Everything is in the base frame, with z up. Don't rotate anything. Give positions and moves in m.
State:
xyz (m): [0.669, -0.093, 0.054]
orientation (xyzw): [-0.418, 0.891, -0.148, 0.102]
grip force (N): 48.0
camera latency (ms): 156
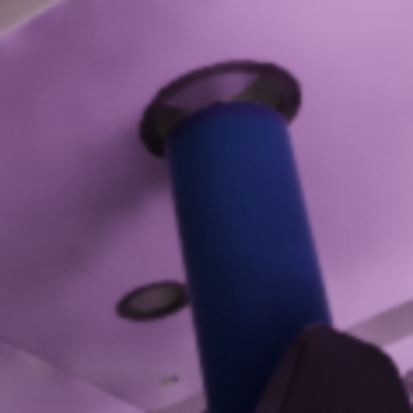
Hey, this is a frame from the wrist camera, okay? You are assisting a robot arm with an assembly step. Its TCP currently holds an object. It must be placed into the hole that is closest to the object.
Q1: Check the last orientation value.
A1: [-0.418, 0.891, -0.148, 0.102]

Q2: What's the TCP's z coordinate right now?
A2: 0.054

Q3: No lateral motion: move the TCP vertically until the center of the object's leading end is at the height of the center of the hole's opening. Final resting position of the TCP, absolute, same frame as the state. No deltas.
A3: [0.669, -0.093, 0.049]
